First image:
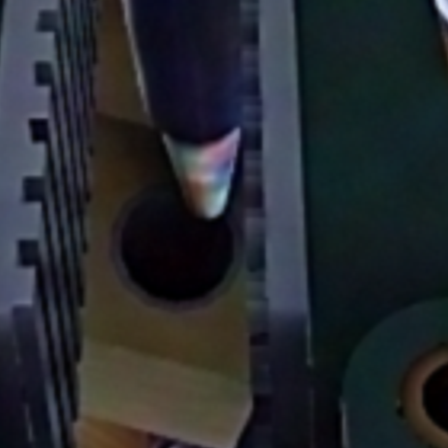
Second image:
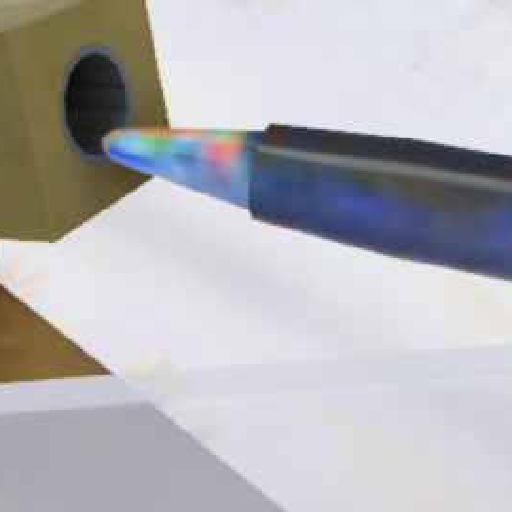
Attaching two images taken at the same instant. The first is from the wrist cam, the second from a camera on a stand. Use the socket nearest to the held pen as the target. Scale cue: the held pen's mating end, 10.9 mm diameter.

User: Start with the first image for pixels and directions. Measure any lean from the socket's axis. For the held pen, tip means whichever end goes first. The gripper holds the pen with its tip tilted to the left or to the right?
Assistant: The tip is tilted to the right.
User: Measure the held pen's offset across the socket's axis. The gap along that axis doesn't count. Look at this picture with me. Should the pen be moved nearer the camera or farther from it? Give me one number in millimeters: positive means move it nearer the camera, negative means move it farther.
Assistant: +3.6 mm
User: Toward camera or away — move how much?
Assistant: 3.6 mm toward the camera.
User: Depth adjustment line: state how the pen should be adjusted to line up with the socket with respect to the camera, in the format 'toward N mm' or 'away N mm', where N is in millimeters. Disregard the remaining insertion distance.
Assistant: toward 3.6 mm
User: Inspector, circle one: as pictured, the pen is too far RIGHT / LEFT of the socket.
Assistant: Right
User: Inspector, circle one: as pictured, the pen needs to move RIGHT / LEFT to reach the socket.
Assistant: Left
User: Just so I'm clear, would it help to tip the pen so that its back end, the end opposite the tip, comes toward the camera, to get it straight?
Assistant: Yes
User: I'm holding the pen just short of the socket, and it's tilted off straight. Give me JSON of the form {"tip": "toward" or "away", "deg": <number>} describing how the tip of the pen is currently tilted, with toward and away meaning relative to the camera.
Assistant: {"tip": "toward", "deg": 14}
